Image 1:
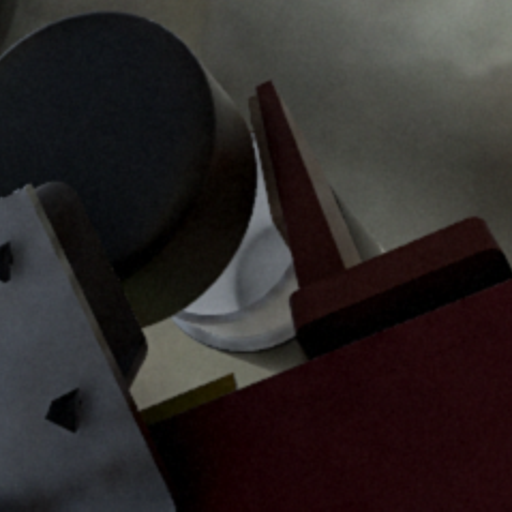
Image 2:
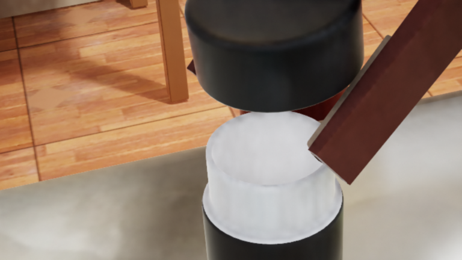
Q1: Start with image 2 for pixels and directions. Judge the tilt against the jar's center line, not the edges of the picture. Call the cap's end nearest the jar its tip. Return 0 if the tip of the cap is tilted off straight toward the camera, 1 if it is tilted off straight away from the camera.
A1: 1

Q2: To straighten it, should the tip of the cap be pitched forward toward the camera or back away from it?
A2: The tip should be pitched forward toward the camera.

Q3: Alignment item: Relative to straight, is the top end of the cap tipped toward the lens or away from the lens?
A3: The top end is tipped 4° toward the lens.

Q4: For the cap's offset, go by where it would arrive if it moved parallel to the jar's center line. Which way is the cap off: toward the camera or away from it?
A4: Toward the camera, 3 mm.

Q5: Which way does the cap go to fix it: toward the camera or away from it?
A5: Away from the camera, 3 mm.

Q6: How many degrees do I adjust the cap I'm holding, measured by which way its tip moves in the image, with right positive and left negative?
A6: -4°

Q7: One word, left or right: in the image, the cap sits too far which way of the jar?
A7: right

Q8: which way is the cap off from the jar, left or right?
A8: right

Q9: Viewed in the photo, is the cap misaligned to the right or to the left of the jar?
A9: Right
